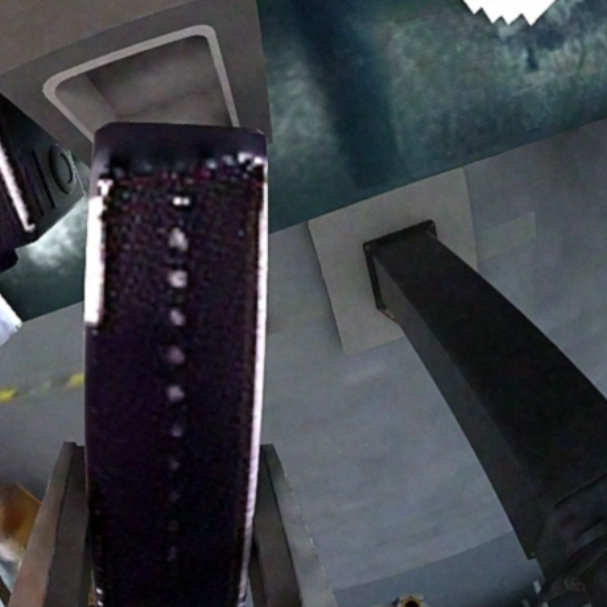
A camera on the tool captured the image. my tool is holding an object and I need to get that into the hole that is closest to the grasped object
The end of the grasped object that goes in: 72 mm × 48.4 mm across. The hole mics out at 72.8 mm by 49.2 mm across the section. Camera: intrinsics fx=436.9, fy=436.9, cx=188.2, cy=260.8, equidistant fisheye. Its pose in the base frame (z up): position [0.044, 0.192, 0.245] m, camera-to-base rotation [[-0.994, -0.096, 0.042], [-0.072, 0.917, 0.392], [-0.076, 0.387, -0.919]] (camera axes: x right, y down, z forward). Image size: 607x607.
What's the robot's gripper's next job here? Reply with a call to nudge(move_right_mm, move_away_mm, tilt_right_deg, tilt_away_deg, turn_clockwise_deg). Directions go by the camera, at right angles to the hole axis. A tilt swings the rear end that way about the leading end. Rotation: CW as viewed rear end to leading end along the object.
nudge(-2.9, -2.8, 13, -9, -16)
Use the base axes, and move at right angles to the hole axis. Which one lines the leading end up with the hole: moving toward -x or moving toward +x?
+x
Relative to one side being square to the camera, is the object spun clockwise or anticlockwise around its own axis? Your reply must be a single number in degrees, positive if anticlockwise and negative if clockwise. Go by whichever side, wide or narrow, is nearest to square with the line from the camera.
-2
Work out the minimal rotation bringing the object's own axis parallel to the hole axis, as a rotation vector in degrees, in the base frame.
[9, -5, 12]
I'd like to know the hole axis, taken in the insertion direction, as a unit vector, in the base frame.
[0.30, -0.78, -0.55]
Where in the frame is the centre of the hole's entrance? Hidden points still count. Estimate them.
(157, 116)
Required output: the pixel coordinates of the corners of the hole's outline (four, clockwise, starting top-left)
(46, 87), (205, 31), (237, 140), (128, 171)
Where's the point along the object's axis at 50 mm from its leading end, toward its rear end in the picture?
(171, 305)
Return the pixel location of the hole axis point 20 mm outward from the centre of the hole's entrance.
(168, 165)
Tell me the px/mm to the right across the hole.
2.8
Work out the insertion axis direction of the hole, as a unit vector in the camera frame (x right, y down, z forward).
[-0.20, -0.96, 0.21]
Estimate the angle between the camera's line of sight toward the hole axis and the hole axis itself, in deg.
58°
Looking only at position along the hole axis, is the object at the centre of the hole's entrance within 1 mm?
No
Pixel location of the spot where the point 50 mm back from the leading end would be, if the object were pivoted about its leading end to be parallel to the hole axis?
(206, 301)
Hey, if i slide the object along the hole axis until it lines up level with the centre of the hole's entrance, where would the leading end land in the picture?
(166, 118)
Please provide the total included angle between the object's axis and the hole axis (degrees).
16°
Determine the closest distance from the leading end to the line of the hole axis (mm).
4.1 mm
